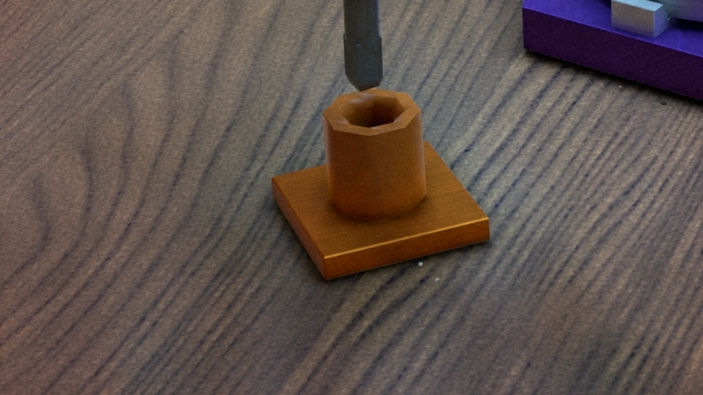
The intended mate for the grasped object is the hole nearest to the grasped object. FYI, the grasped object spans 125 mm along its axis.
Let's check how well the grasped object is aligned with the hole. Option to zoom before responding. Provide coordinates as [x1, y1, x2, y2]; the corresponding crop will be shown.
[260, 20, 440, 200]
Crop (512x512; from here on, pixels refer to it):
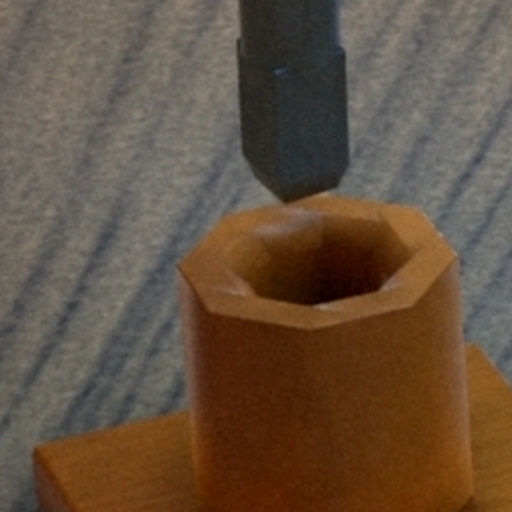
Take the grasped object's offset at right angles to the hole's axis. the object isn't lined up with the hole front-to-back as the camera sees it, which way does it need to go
back, away from the camera
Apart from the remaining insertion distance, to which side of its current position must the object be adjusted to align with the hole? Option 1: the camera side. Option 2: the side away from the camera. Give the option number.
2
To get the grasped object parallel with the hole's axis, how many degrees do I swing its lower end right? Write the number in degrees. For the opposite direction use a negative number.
2
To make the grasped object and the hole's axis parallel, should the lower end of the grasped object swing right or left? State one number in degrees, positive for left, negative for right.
-2
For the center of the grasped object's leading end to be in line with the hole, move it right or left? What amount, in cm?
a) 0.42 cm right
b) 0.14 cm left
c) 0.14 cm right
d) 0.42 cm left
c
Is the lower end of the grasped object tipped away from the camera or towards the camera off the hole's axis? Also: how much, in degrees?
away, 3°
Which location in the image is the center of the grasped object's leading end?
[297, 184]
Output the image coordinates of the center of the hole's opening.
[316, 259]
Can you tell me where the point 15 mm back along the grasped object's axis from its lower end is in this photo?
[291, 52]
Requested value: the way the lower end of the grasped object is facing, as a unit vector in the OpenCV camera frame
[0.04, 0.83, 0.56]
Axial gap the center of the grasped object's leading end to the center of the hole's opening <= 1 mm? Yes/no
no
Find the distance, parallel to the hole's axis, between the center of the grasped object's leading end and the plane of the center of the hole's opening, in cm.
1.02 cm
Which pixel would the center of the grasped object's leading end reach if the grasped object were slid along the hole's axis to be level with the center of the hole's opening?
[304, 275]
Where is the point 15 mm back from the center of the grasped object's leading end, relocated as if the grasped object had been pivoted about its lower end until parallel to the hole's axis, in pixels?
[286, 48]
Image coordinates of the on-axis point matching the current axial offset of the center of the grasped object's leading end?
[309, 168]
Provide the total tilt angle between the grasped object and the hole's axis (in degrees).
4°
